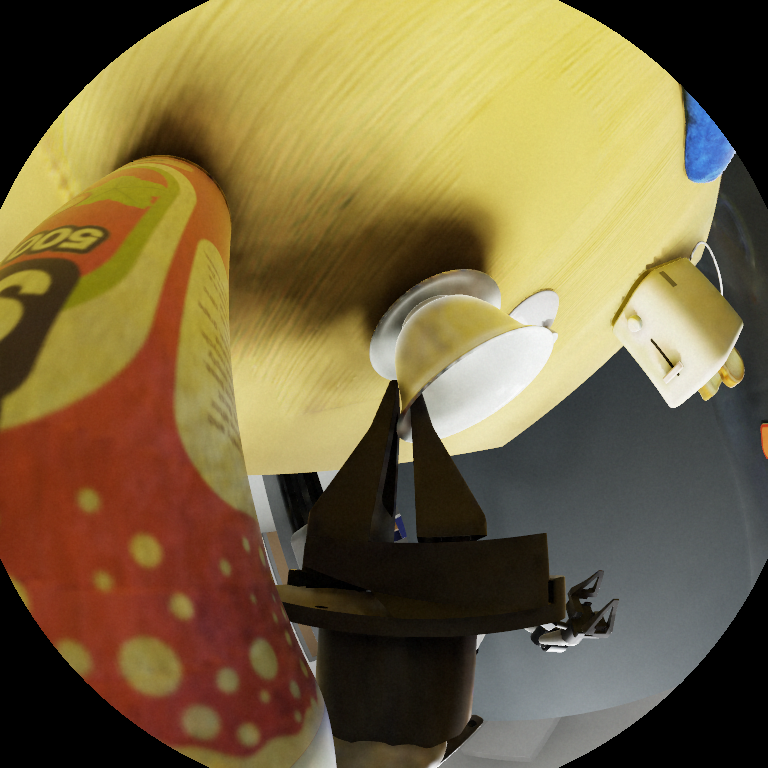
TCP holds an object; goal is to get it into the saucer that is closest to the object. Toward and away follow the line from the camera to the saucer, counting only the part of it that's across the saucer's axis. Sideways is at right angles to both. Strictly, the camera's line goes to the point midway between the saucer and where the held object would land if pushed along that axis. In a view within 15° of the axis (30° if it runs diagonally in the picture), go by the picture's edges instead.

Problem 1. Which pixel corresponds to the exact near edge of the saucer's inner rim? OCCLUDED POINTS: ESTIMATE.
[412, 294]
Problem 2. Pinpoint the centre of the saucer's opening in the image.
[441, 333]
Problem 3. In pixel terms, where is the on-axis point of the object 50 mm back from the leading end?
[479, 390]
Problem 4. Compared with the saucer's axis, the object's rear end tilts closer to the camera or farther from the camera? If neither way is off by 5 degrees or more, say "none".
none
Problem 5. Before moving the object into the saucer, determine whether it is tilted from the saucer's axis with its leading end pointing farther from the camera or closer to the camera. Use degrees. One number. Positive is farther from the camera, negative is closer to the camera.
-1
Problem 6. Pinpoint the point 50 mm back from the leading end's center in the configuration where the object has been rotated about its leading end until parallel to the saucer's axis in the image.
[479, 390]
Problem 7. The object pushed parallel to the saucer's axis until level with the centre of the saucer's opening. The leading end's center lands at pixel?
[430, 319]
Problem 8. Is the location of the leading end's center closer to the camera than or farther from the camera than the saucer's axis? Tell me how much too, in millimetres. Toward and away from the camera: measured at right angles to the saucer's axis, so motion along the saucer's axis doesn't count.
Closer, 17.5 mm
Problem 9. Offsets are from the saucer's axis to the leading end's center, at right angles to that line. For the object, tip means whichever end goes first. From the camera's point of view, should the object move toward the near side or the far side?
Toward the far side.
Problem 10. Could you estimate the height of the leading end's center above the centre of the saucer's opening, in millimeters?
0.5 mm
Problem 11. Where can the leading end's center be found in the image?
[431, 320]
